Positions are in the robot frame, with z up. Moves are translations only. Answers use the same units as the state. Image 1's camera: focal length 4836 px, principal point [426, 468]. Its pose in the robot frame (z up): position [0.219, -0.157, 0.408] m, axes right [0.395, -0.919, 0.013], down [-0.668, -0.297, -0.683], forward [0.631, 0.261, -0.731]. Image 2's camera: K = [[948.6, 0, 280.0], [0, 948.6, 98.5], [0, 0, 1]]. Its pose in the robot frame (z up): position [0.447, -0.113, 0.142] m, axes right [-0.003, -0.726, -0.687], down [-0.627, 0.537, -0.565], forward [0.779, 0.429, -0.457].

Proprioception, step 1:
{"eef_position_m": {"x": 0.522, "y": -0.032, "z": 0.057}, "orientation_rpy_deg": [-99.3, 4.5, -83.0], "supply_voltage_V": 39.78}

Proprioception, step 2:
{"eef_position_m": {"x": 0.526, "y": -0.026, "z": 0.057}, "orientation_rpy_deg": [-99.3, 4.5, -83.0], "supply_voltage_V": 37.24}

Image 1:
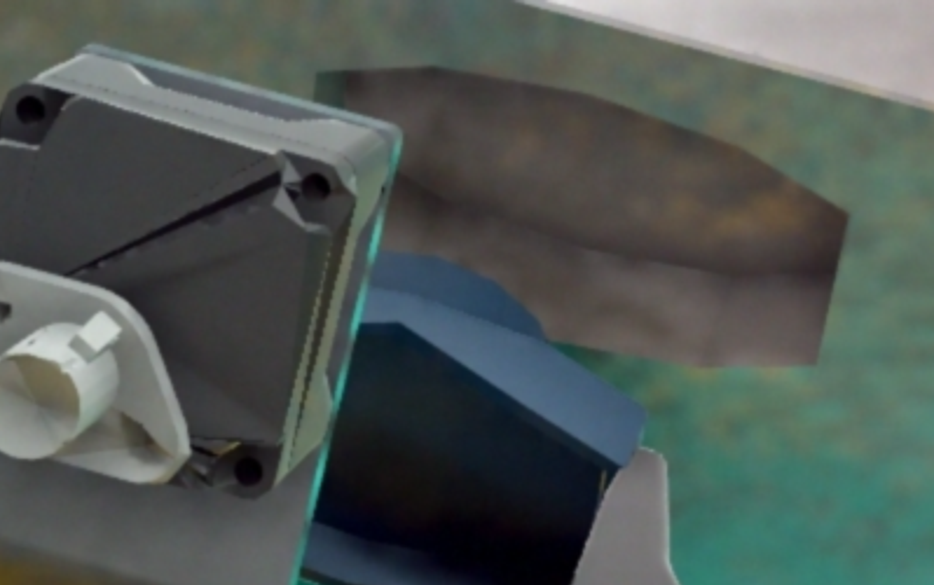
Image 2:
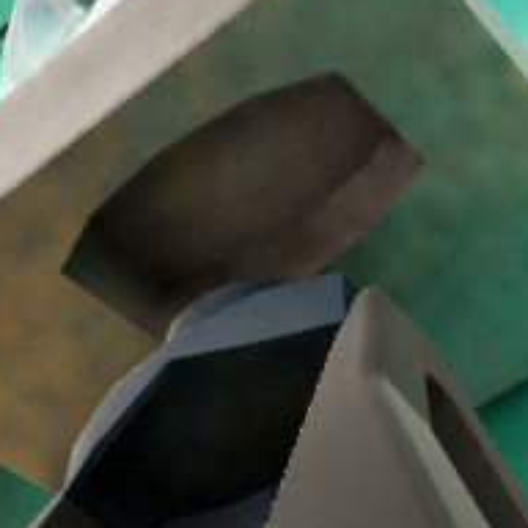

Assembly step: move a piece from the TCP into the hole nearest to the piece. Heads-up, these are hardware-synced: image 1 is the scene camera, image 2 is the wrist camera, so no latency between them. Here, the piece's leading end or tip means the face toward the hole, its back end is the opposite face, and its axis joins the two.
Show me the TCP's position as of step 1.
{"x": 0.522, "y": -0.032, "z": 0.057}
